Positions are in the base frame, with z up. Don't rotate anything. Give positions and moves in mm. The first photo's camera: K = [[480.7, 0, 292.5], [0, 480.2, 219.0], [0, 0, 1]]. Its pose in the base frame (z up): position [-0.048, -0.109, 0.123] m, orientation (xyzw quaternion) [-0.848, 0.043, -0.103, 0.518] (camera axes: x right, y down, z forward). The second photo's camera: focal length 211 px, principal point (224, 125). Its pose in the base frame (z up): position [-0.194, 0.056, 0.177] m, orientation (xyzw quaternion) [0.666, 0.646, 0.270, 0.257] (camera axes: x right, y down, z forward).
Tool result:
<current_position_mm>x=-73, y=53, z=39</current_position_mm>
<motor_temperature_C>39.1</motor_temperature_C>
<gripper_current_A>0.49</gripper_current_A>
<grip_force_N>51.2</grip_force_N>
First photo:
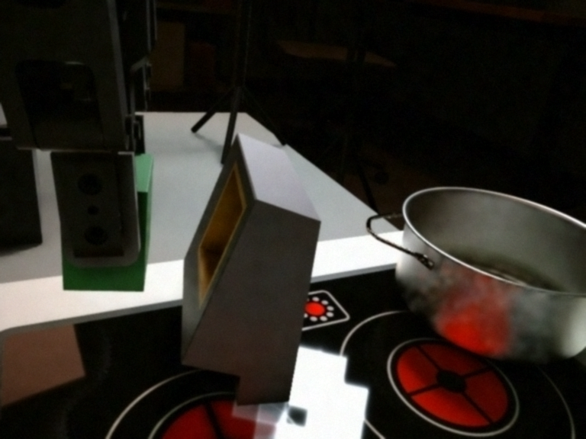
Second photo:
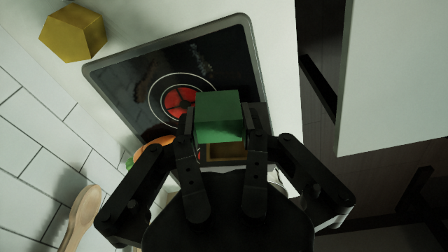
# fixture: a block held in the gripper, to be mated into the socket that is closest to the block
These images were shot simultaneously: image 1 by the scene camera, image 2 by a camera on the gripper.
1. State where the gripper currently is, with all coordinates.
x=-73, y=53, z=39
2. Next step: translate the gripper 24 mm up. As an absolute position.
x=-73, y=53, z=63
